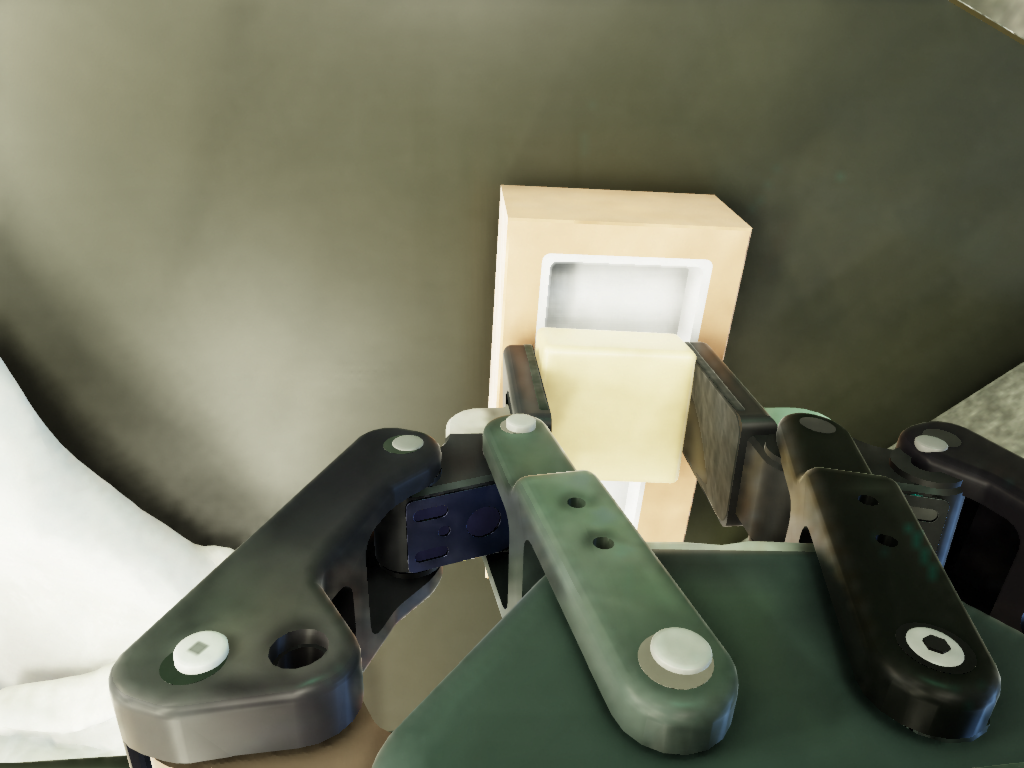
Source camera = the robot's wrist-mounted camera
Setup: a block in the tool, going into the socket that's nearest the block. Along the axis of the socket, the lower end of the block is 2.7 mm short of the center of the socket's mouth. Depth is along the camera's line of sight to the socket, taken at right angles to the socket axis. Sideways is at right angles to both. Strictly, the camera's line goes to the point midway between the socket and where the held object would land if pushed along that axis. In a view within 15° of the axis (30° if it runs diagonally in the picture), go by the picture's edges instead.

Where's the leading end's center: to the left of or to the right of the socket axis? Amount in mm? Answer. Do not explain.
Left, 8.7 mm

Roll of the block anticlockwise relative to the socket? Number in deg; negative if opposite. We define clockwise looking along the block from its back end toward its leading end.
-1

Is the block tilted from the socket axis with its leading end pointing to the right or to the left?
Left

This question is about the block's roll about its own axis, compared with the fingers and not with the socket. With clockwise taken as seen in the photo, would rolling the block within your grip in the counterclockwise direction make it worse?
No

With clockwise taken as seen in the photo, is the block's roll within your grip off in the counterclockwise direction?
No

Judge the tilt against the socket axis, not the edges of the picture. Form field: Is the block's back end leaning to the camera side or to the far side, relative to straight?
The back end leans 9° to the camera side.

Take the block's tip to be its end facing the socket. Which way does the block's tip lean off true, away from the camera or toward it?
Away

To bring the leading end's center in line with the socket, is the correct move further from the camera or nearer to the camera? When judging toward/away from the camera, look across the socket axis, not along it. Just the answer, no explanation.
Nearer

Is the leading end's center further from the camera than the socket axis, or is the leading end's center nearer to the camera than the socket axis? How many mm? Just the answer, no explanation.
Further, 11.6 mm
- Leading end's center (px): (601, 392)
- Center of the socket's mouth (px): (618, 331)
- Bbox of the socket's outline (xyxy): [538, 261, 704, 393]
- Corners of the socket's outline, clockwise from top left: (550, 261), (704, 267), (679, 393), (538, 390)
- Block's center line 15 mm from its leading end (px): (612, 417)
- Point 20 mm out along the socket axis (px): (637, 372)
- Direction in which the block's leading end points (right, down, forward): [-0.06, -0.34, 0.94]
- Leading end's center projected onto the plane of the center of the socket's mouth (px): (599, 386)
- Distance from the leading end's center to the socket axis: 14.5 mm
